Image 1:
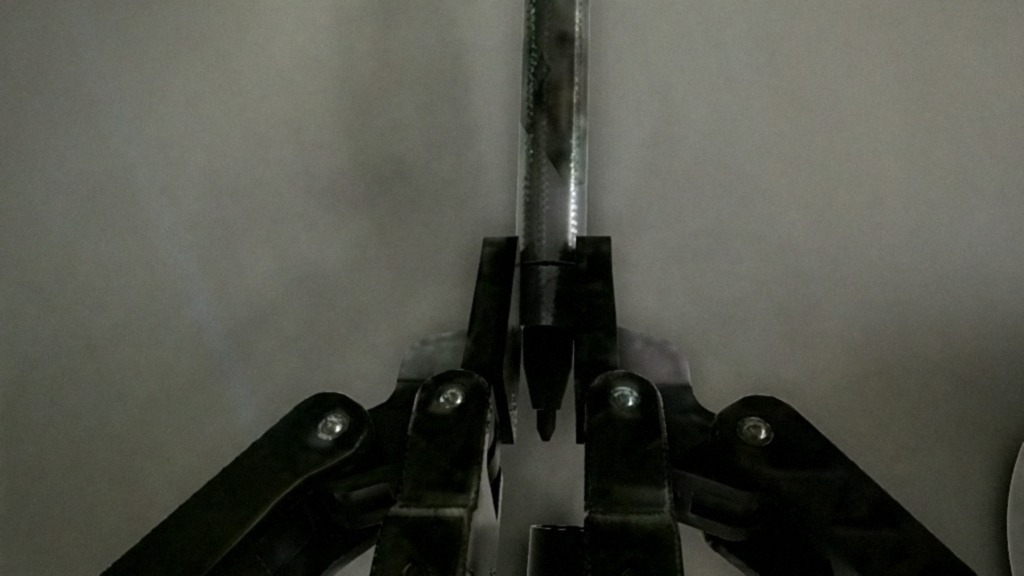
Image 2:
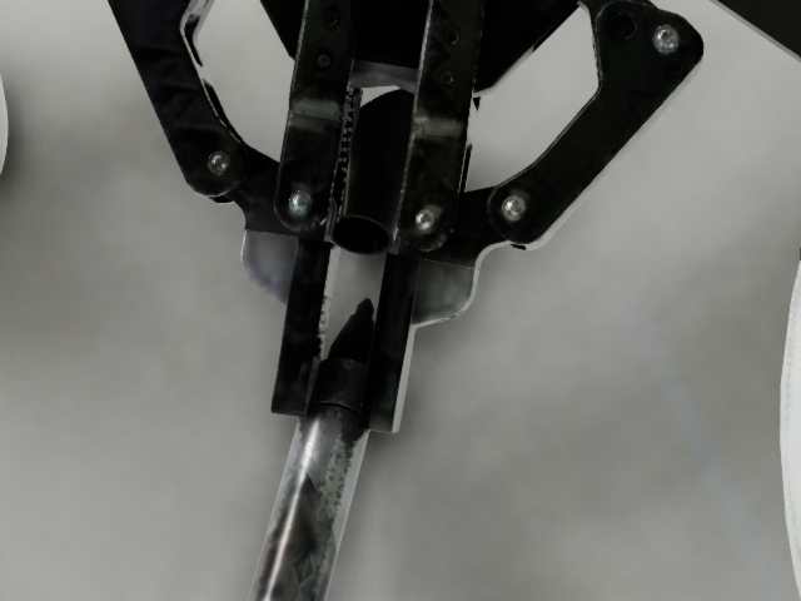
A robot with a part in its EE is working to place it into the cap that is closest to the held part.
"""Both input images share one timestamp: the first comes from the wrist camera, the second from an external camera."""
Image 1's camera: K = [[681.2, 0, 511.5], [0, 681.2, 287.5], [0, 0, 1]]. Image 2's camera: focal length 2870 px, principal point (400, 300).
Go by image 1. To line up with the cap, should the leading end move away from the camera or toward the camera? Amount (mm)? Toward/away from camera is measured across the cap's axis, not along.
toward, 0.2 mm
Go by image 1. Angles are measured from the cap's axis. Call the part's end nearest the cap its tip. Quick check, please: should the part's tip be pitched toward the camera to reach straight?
Yes
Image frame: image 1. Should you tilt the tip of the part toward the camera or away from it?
toward
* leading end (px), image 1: (545, 442)
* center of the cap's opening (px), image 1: (569, 527)
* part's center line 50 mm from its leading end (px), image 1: (551, 209)
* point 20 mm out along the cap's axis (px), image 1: (571, 426)
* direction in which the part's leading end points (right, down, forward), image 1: [-0.03, 0.99, -0.15]
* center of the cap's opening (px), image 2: (359, 234)
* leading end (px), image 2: (368, 299)
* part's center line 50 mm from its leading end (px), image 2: (320, 475)
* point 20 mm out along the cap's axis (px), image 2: (341, 308)
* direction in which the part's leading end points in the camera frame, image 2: [0.19, -0.74, 0.64]
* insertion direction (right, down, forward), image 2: [0.19, -0.82, 0.53]
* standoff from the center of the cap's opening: 16.6 mm
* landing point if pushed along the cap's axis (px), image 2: (382, 238)
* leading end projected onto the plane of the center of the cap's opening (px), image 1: (543, 526)
